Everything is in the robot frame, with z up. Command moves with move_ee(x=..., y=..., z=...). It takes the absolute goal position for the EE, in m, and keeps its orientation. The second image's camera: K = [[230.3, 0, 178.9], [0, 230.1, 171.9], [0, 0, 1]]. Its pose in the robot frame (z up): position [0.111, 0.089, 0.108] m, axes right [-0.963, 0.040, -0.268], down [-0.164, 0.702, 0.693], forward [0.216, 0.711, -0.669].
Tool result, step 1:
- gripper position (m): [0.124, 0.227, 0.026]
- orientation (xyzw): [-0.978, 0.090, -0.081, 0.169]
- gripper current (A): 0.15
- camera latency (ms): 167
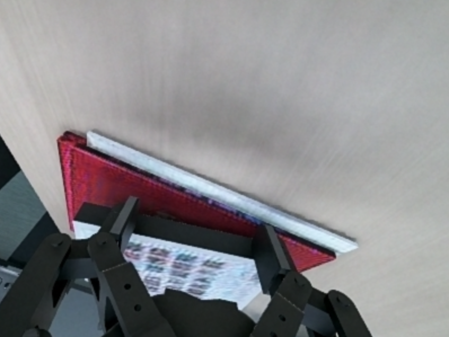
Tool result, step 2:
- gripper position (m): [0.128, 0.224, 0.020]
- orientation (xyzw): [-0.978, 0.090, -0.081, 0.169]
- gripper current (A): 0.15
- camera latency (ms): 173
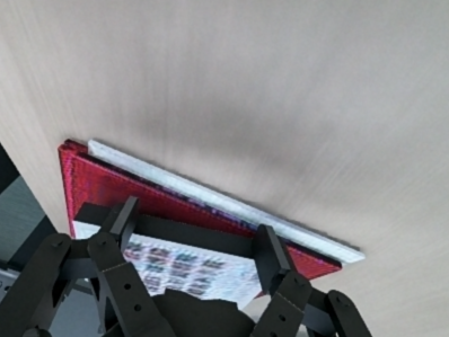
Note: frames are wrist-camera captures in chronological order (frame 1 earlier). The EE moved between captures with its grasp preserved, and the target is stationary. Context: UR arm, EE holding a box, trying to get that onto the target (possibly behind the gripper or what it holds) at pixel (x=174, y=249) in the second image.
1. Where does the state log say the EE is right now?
[0.128, 0.224, 0.020]

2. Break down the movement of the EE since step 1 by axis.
[0.004, -0.003, -0.006]
